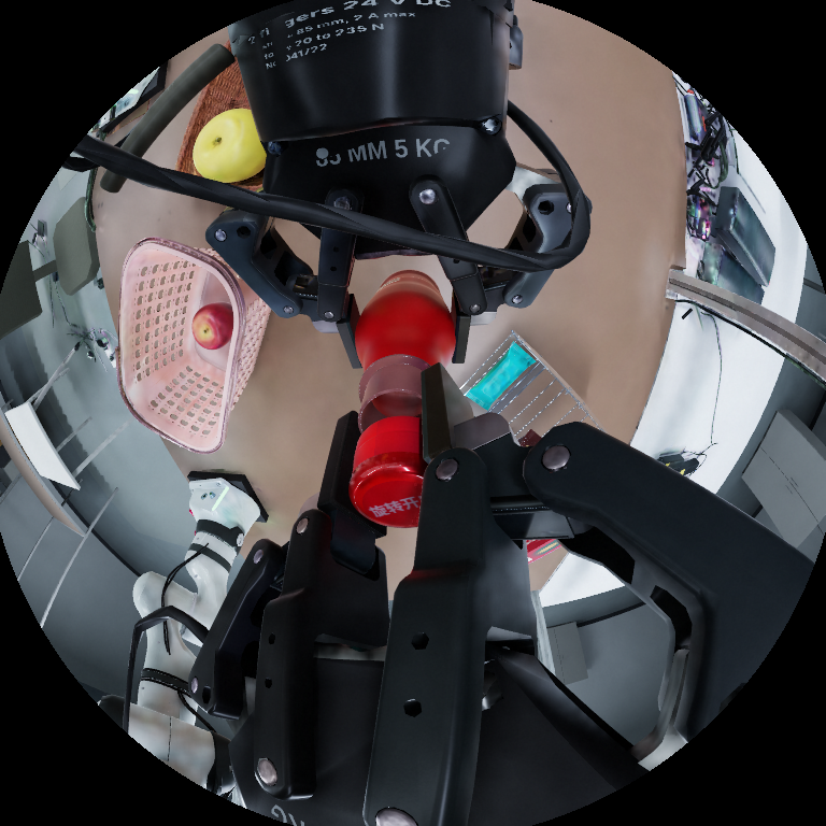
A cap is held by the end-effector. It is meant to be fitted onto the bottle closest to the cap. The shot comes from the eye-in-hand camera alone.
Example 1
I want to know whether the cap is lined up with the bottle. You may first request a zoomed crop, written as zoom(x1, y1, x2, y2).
zoom(350, 350, 520, 520)
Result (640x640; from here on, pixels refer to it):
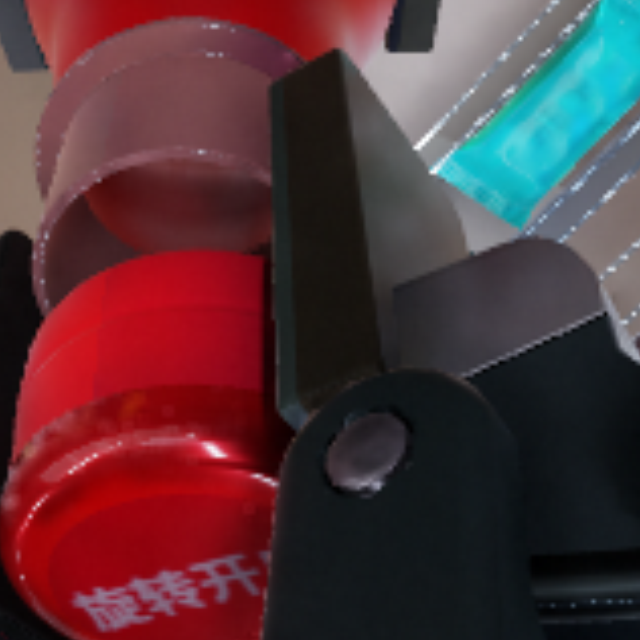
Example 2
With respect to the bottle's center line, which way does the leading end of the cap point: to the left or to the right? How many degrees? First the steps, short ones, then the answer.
Leading end at (205, 385)
10 mm back along its center line: (201, 482)
If it were straight, that would be at (201, 476)
The difference has a component of 0.8 px to the right
At about 13.85 px/mm, that's 0.8 / 13.85 = 0.1 mm
Its tail end leans asin(0.1 / 10) = 1° that way, so its leading end points to the left
So: Left, 1°
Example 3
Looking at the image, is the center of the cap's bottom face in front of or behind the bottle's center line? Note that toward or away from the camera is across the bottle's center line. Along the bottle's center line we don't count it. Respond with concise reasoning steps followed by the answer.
Leading end at (205, 385), bottle at (182, 284)
Gap along the axis ≈ 2.9 mm
Pushed straight on, it lands at (206, 362)
Its miss has a component of 75.9 px away from the viewer
Scale that way ≈ 9.97 px/mm
Offset = 75.9 / 9.97 = 7.6 mm
So: Behind
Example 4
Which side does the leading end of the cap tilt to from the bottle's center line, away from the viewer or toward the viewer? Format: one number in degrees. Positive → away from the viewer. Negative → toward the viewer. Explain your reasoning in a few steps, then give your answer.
Leading end at (205, 385)
10 mm back along its center line: (201, 482)
If it were straight, that would be at (201, 476)
The difference has a component of 6.4 px away from the viewer
At about 9.51 px/mm, that's 6.4 / 9.51 = 0.7 mm
Its tail end leans asin(0.7 / 10) = 4° that way, so its leading end points toward the viewer
So: -4
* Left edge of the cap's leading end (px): (28, 373)
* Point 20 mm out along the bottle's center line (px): (166, 471)
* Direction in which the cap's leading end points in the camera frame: [0.01, -0.61, 0.79]
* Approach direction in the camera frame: [0.01, -0.56, 0.83]
